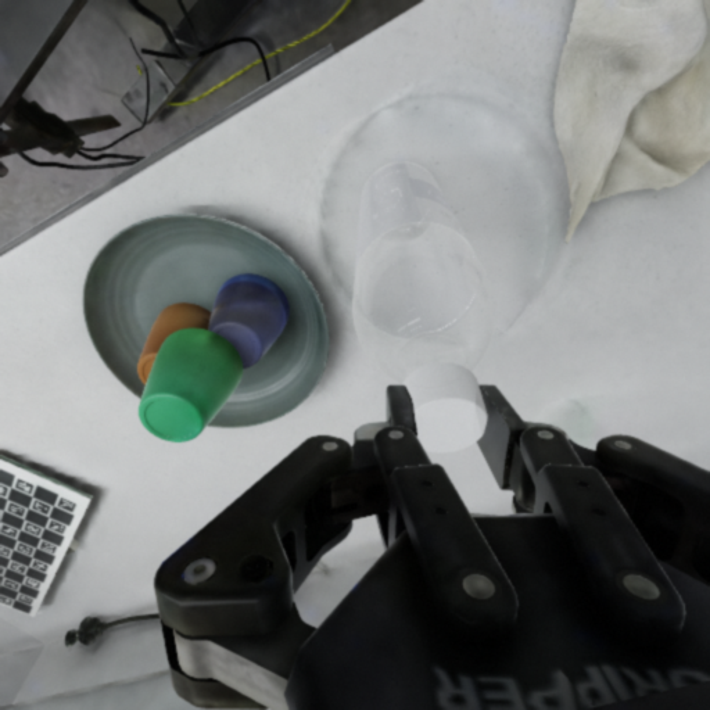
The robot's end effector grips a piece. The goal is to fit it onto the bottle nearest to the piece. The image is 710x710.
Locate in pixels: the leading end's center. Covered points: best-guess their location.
(438, 391)
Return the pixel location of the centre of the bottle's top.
(434, 367)
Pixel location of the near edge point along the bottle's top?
(427, 333)
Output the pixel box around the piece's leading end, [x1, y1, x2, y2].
[399, 362, 478, 417]
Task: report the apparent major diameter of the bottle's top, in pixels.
81
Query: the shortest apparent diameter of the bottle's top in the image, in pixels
65
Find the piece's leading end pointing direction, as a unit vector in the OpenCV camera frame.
[0.00, -0.65, 0.76]
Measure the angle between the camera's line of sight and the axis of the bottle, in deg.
35
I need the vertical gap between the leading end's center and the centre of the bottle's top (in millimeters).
19
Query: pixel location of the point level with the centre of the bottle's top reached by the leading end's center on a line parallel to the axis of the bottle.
(433, 364)
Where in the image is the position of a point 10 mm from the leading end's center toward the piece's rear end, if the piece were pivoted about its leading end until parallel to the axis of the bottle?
(442, 408)
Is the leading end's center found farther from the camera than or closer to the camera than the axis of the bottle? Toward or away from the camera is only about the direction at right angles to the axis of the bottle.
closer
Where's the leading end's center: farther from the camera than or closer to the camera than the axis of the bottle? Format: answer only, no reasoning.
closer
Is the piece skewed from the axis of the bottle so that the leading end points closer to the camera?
yes
